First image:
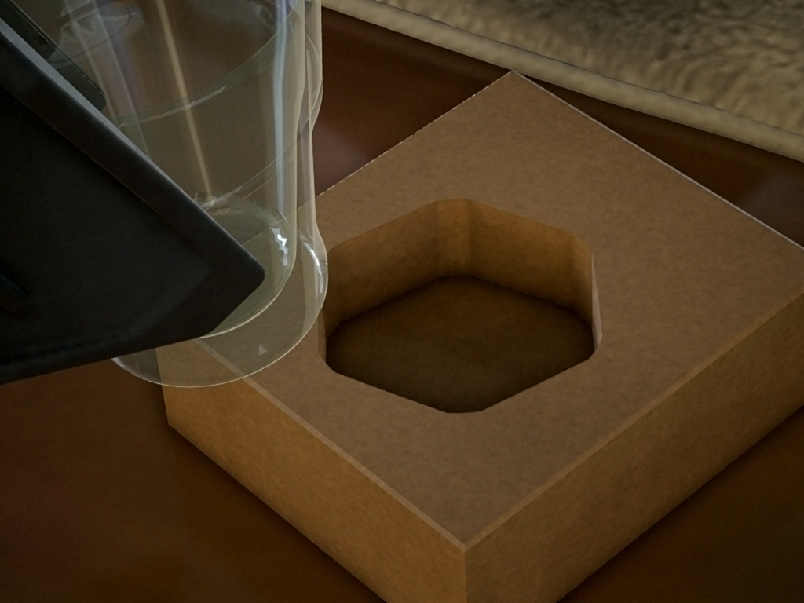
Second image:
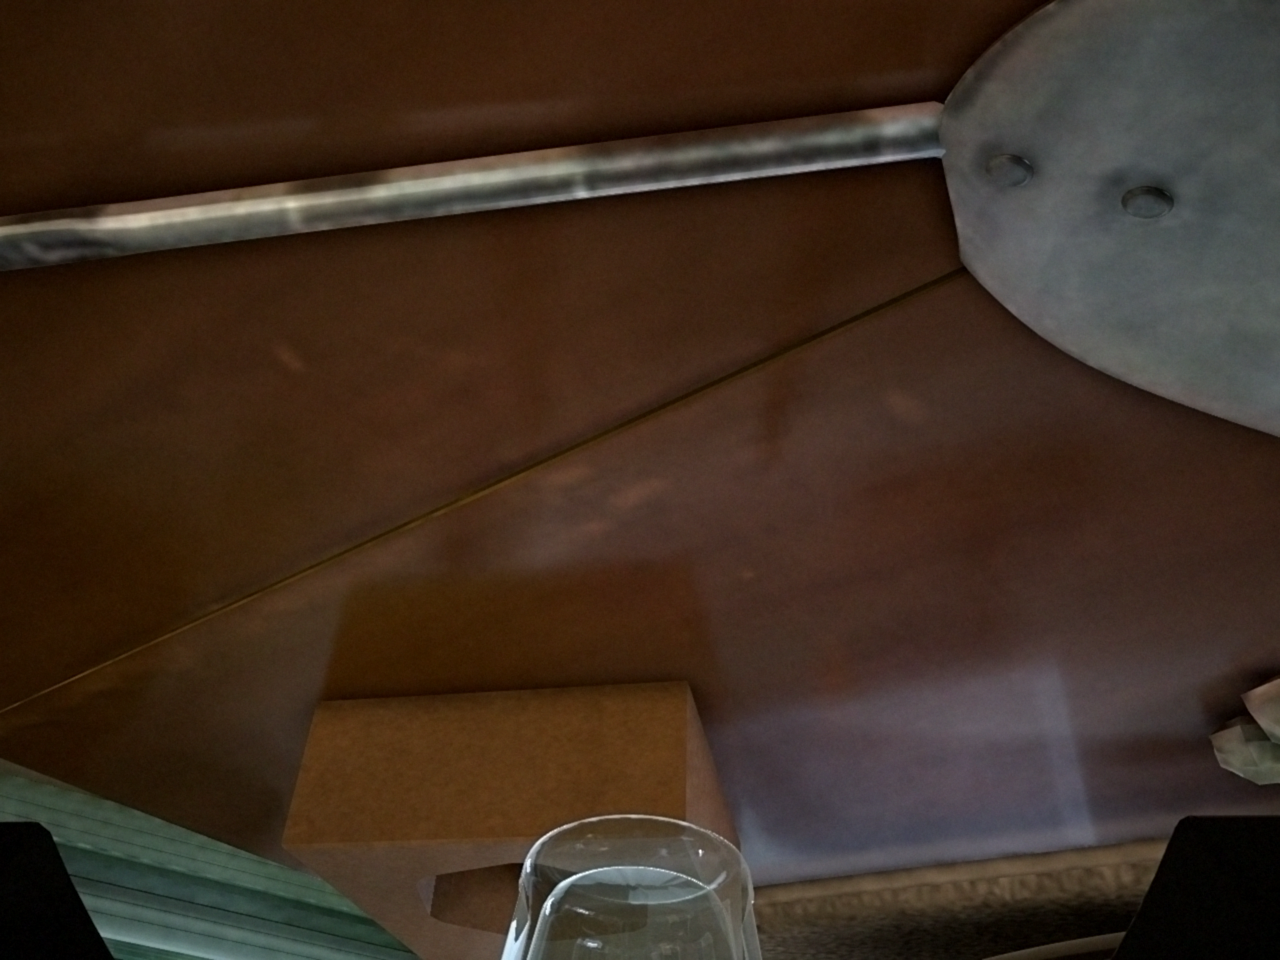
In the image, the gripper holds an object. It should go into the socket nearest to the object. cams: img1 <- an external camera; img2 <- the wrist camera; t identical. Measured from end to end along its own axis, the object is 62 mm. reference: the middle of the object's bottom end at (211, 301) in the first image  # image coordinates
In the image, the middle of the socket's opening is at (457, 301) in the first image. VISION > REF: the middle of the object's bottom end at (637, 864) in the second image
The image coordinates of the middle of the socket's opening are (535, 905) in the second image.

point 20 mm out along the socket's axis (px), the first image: (452, 202)
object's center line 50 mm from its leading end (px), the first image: (136, 53)
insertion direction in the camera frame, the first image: [0.05, 0.72, 0.70]
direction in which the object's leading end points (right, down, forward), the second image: [0.04, -0.70, 0.71]
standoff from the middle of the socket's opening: 2.3 mm
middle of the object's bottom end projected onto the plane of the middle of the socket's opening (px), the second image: (637, 849)
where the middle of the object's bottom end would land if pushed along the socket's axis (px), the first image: (212, 312)

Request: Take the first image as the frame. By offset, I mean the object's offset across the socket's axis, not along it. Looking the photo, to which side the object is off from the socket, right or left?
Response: Left

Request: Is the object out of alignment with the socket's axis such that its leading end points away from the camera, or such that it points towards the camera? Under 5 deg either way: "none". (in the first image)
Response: none

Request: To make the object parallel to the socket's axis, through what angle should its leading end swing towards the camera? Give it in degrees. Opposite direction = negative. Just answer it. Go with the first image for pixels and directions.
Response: 3

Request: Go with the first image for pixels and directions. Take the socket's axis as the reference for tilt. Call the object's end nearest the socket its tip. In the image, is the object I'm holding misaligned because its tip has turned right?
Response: Yes

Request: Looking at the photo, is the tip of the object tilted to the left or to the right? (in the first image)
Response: To the right.

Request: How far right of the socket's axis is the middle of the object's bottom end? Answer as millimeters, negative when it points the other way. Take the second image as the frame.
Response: 17.1

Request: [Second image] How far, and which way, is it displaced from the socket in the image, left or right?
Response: 17.1 mm right

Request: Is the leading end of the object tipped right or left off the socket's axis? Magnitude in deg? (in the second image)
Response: 0 deg
